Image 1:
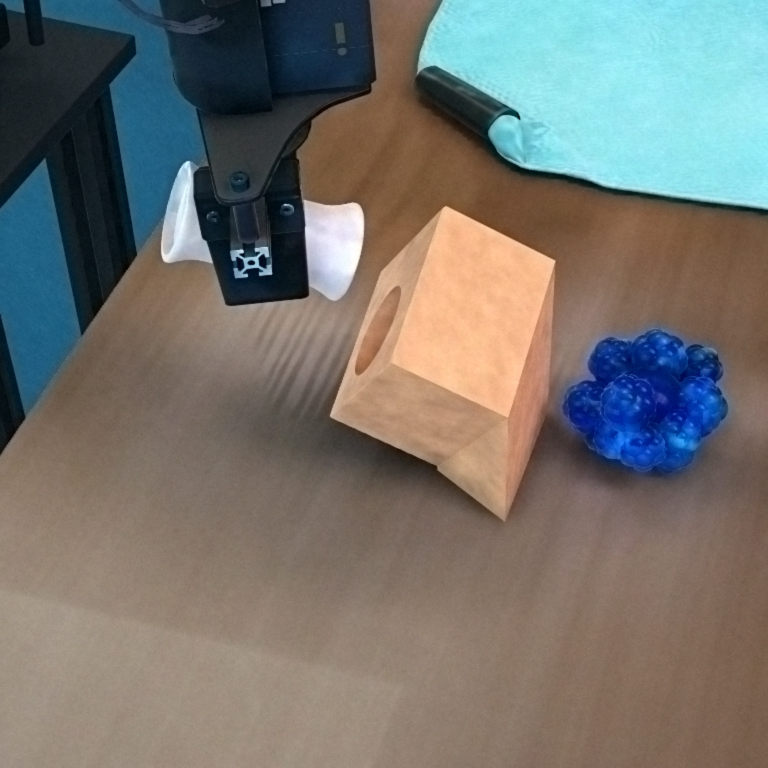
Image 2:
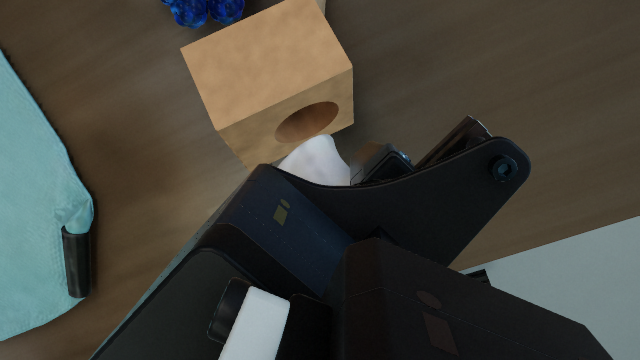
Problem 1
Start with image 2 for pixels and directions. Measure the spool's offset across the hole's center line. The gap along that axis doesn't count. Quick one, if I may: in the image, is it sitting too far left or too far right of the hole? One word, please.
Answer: left
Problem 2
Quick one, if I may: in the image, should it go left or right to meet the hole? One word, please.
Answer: right
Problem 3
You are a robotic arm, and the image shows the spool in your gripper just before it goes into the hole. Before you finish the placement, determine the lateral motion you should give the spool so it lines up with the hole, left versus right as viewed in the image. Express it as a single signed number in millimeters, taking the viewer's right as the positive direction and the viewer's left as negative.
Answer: +9 mm
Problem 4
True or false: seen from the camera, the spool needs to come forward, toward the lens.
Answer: False
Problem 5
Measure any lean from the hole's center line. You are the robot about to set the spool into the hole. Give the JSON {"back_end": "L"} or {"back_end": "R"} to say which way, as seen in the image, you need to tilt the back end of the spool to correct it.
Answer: {"back_end": "L"}
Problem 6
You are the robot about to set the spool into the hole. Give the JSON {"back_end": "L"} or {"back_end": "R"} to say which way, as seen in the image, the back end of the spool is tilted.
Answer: {"back_end": "R"}
